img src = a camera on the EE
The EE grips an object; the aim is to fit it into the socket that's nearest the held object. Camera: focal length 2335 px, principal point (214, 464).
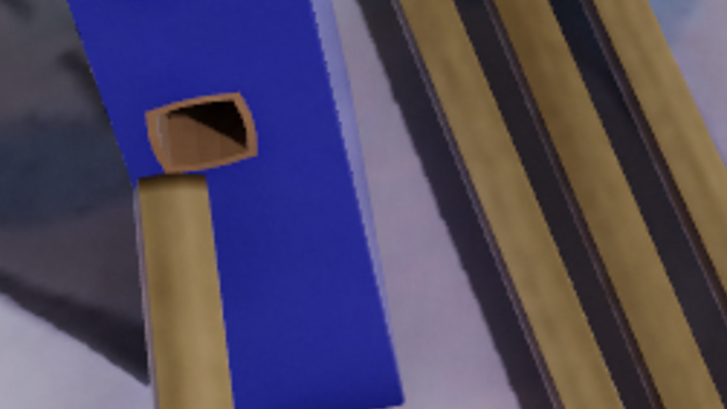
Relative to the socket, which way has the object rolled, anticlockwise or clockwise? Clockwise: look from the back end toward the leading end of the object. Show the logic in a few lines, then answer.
Across its leading end, its midline runs from (133, 193) to (207, 190)
Matched to the socket, that would run from (134, 199) to (206, 184)
So it's rolled about 13° clockwise
So: clockwise
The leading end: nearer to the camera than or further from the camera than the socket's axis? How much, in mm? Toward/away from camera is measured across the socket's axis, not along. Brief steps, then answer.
Leading end at (170, 191), socket at (202, 133)
Gap along the axis ≈ 8.9 mm
Pushed straight in, it lands at (161, 107)
Its miss has a component of 30.7 px nearer to the camera
Scale that way ≈ 8.42 px/mm
Offset = 30.7 / 8.42 = 3.6 mm
So: 3.6 mm nearer
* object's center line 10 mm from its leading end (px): (180, 289)
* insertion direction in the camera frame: [-0.09, -0.82, 0.56]
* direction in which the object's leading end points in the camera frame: [-0.09, -0.81, 0.58]
